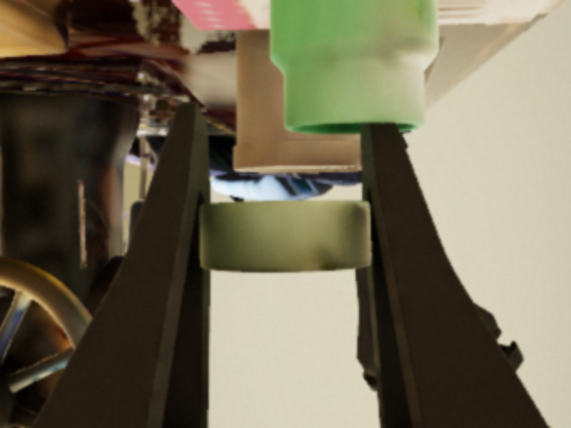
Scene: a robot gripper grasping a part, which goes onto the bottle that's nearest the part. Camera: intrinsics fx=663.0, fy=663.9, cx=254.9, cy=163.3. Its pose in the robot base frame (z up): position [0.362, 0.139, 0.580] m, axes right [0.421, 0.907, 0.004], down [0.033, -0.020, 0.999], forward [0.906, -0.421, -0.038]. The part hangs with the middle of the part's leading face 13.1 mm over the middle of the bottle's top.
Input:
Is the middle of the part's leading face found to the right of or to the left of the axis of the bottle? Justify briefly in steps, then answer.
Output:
Leading end at (284, 202), bottle at (353, 128)
Gap along the axis ≈ 13.1 mm
Pushed straight on, it lands at (283, 127)
Its miss has a component of 69.8 px to the left
Scale that way ≈ 5.66 px/mm
Offset = 69.8 / 5.66 = 12.3 mm
So: Left
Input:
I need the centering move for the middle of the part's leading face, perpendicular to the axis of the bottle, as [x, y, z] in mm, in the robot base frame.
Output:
[8.1, 10.2, 0.0]
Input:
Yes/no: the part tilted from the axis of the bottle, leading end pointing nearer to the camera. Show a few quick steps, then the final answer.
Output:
If it were straight, the part would be seen about 91° from end-on
It's seen about 89° from end-on
Its back end leans 91 - 89 = 2° nearer to the camera, so its leading end points further from the camera
So: No
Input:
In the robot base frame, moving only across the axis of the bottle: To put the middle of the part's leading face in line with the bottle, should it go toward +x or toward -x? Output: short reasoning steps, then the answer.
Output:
Move to the right ≈ 12.3 mm, along [0.33, 0.94, 0.00]
Move further from the camera ≈ 4.3 mm, along [0.94, -0.33, 0.00]
x: 12.3 × 0.33 + 4.3 × 0.94 = 8.1 mm
So: +x
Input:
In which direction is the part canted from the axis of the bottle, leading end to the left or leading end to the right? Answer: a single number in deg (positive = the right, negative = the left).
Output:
-1
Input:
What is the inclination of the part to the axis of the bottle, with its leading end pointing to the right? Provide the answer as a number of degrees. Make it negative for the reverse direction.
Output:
-1
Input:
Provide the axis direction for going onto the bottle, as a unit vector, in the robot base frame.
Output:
[0.00, 0.00, -1.00]
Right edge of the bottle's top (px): (424, 128)
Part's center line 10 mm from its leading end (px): (285, 260)
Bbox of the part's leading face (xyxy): [199, 199, 369, 204]
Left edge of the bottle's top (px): (283, 129)
